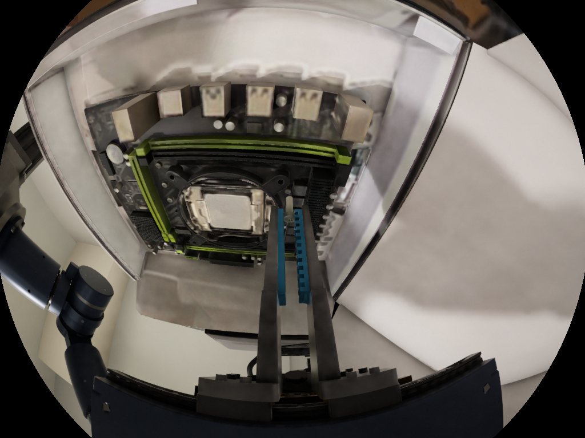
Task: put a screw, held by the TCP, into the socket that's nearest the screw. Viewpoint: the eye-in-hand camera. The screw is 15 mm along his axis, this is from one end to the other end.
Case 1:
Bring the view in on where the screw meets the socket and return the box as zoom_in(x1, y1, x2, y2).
zoom_in(240, 150, 340, 250)
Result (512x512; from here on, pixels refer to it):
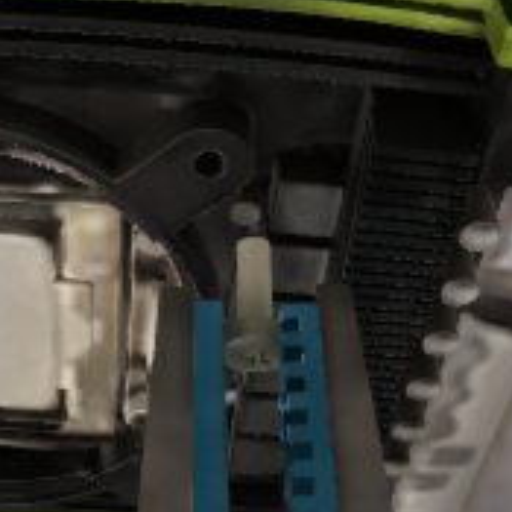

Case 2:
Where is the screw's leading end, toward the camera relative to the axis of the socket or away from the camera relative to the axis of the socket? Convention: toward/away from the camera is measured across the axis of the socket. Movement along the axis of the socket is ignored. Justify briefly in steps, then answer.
Leading end at (253, 243), socket at (209, 165)
Gap along the axis ≈ 17.8 mm
Pushed straight in, it lands at (251, 151)
Its miss has a component of 13.6 px toward the camera
Scale that way ≈ 6.12 px/mm
Offset = 13.6 / 6.12 = 2.2 mm
So: Toward

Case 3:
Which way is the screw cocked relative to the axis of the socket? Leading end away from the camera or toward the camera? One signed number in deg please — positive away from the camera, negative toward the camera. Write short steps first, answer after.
If it were straight, the screw would be seen about 42° from end-on
It's seen about 56° from end-on
Its rear end leans 56 - 42 = 14° away from the camera, so its leading end points toward the camera
So: -14
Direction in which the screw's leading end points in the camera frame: [-0.03, -0.88, 0.47]
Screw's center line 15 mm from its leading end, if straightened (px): (255, 337)
